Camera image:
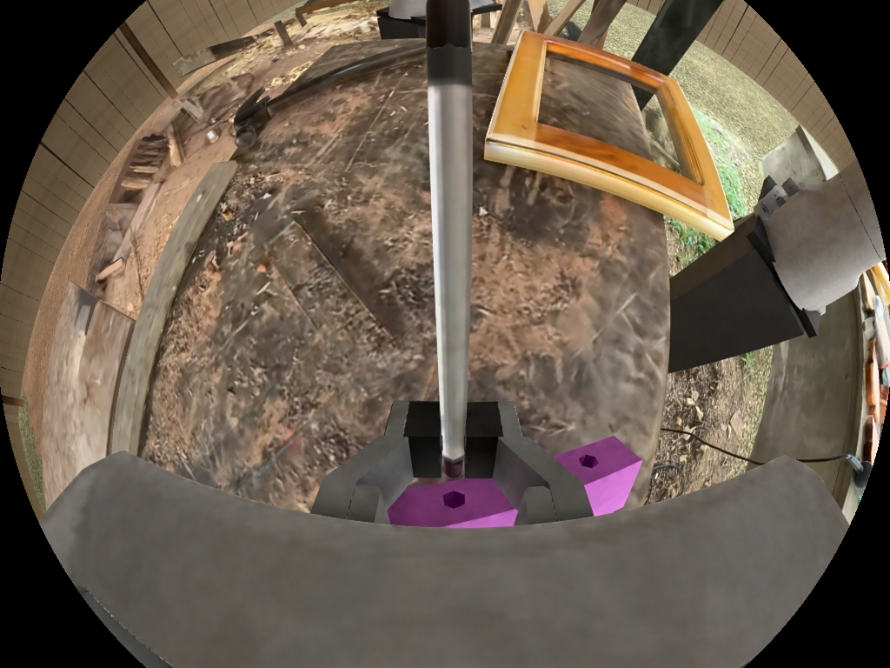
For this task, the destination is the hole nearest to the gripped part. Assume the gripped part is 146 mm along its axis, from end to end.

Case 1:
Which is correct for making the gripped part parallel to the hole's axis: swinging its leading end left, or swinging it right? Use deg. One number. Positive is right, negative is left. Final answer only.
1
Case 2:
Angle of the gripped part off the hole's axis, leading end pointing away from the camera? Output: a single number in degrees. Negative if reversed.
17
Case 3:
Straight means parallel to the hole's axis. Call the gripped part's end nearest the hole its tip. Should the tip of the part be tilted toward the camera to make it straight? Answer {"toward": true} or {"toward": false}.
{"toward": true}
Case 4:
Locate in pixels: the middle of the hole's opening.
(453, 499)
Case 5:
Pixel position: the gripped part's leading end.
(453, 471)
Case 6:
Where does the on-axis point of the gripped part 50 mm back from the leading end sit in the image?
(453, 375)
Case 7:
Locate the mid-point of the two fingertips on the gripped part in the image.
(453, 414)
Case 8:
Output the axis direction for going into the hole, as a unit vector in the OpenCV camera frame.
[0.04, 0.95, 0.31]
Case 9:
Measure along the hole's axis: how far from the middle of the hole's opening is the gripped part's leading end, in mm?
16.1 mm
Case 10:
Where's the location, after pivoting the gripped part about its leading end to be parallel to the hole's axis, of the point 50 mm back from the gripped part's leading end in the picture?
(448, 346)
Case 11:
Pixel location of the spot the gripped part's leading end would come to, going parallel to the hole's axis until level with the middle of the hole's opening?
(454, 499)
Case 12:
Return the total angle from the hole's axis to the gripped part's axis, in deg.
17°
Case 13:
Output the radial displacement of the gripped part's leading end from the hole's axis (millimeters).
0.4 mm
